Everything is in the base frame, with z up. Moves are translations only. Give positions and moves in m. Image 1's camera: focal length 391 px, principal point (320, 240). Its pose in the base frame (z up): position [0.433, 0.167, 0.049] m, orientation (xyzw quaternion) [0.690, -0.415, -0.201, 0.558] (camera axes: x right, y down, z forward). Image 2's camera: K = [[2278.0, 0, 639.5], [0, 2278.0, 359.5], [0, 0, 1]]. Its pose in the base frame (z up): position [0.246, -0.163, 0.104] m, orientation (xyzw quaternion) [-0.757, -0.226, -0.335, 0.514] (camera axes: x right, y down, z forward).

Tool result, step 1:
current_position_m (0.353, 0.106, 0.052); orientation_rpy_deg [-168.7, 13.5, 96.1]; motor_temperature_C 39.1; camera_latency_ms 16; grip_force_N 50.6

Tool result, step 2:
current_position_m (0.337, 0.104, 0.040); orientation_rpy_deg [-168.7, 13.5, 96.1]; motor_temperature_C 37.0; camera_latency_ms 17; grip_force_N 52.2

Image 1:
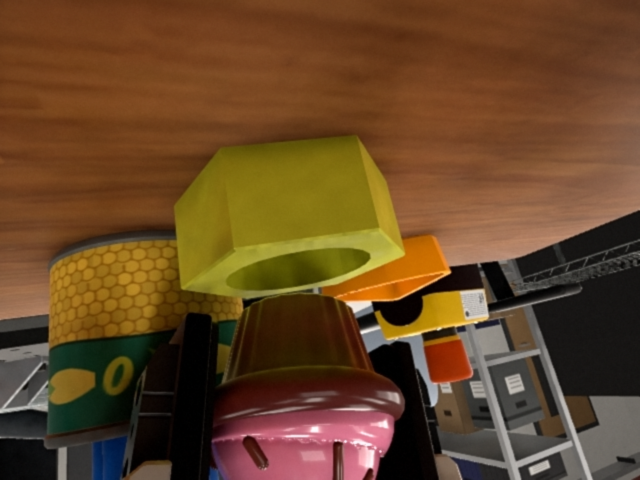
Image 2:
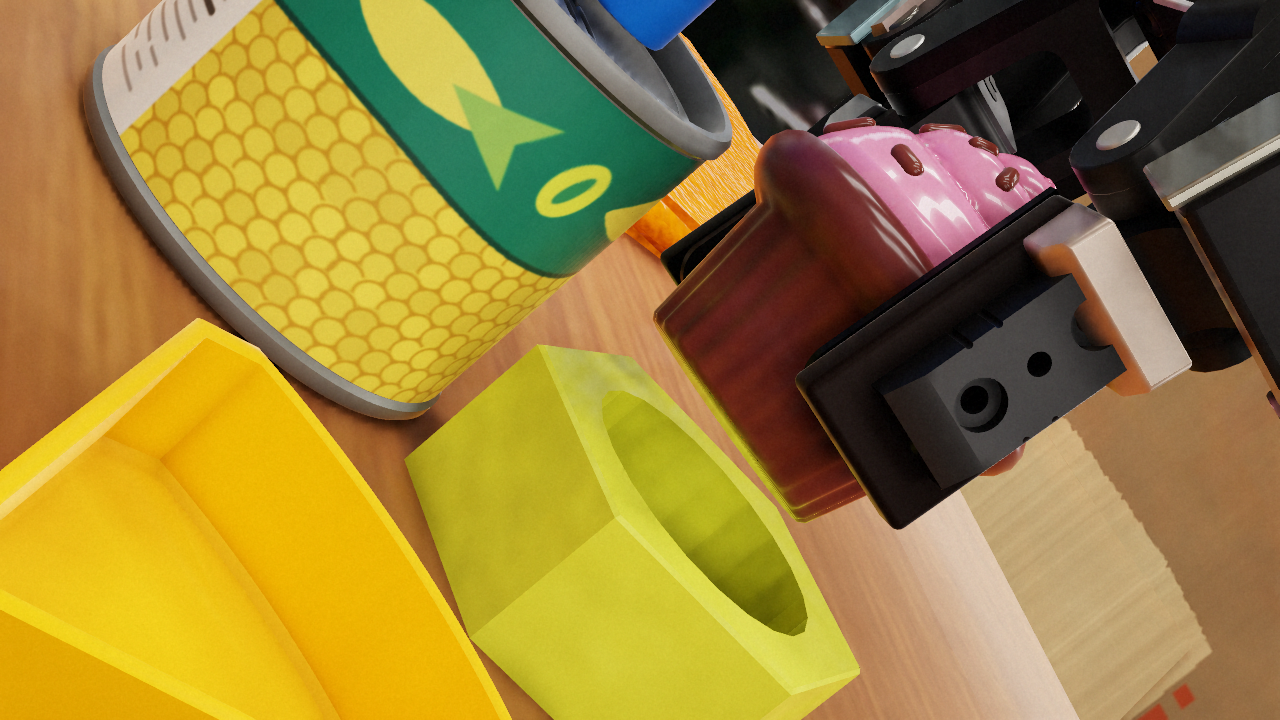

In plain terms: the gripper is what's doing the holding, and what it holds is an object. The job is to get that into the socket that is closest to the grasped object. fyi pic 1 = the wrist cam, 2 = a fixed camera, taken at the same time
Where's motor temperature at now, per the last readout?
37.0 C
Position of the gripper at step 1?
(0.353, 0.106, 0.052)
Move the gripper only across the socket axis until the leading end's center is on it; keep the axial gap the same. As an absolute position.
(0.346, 0.107, 0.040)
